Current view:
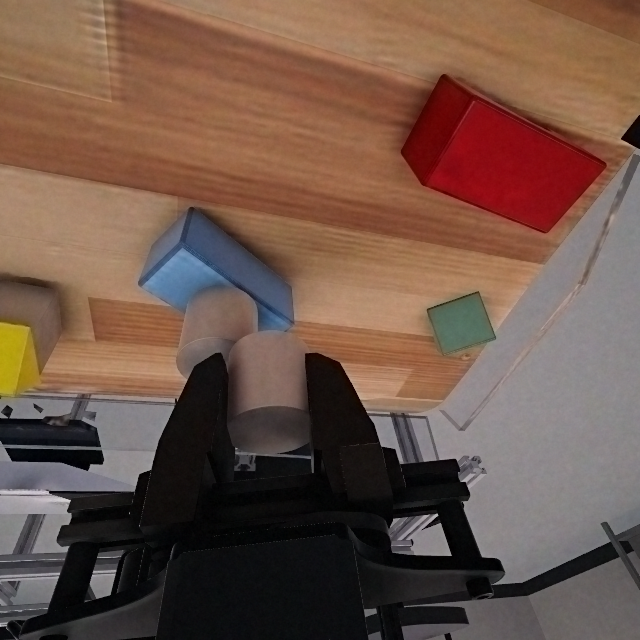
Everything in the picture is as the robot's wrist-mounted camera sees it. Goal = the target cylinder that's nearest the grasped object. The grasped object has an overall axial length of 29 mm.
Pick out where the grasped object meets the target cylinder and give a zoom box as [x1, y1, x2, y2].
[100, 220, 400, 520]
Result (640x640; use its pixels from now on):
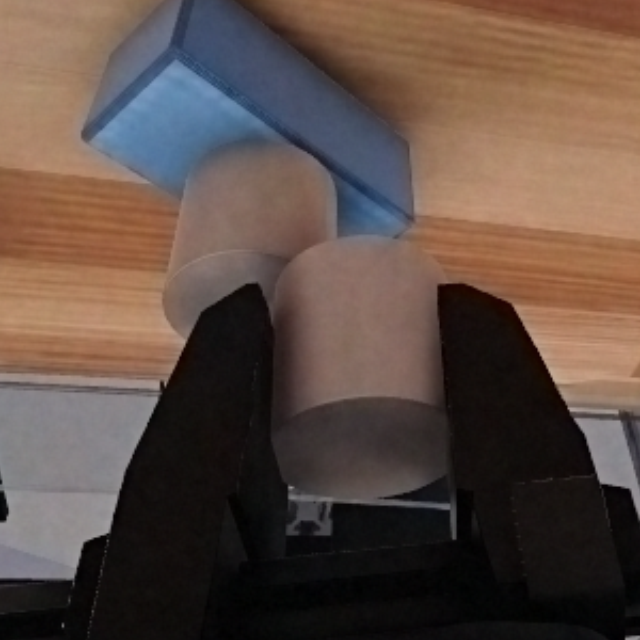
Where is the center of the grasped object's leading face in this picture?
(362, 292)
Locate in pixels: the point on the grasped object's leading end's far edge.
(356, 344)
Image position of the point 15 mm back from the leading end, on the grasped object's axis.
(364, 368)
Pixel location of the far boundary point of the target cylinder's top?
(251, 361)
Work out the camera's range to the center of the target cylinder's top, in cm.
14.6 cm
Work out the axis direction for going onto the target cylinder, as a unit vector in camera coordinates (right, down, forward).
[-0.11, -0.69, 0.72]
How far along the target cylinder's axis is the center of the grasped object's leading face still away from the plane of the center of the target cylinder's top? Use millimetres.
2.4 mm
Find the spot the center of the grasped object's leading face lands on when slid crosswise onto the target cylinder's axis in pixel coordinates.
(249, 321)
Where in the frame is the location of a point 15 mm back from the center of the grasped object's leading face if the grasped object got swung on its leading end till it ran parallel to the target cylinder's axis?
(364, 367)
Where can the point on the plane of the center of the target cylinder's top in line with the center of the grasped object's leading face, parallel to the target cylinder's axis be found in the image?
(362, 282)
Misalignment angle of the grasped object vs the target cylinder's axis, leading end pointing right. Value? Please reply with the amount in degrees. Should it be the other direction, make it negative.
0
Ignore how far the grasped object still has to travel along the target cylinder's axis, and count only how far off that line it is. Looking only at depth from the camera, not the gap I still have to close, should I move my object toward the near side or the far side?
Toward the far side.
